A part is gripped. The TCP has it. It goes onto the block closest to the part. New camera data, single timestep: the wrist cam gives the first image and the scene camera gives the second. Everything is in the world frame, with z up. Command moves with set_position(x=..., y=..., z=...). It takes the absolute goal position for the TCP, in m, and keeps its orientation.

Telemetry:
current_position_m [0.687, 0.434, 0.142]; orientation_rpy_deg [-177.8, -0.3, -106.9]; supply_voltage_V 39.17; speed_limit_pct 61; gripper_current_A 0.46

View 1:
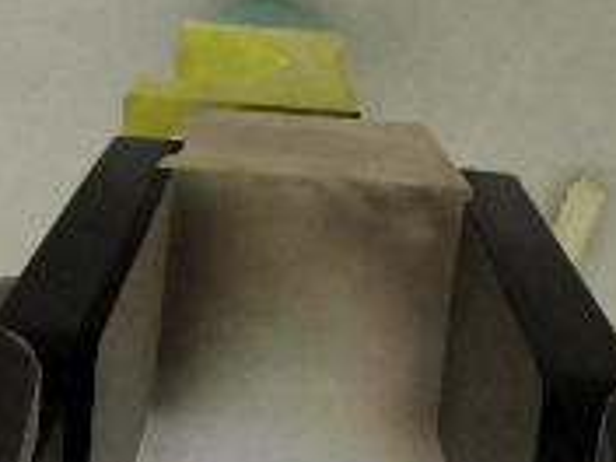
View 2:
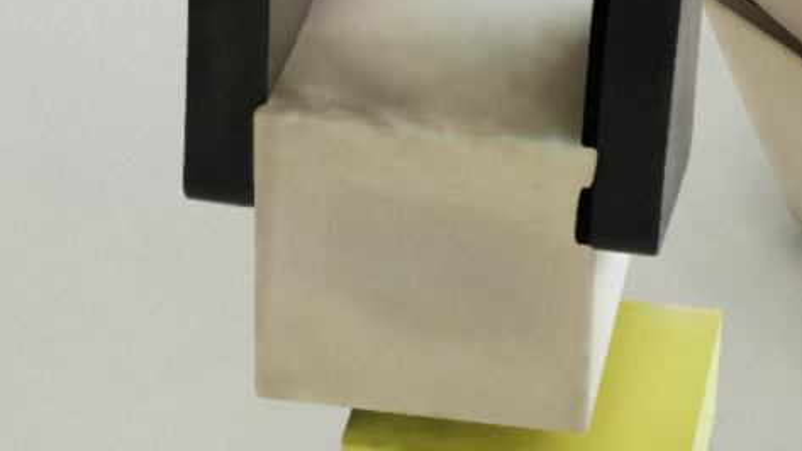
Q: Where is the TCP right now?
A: [0.687, 0.434, 0.142]
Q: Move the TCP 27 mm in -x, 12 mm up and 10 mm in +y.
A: set_position(x=0.660, y=0.444, z=0.154)
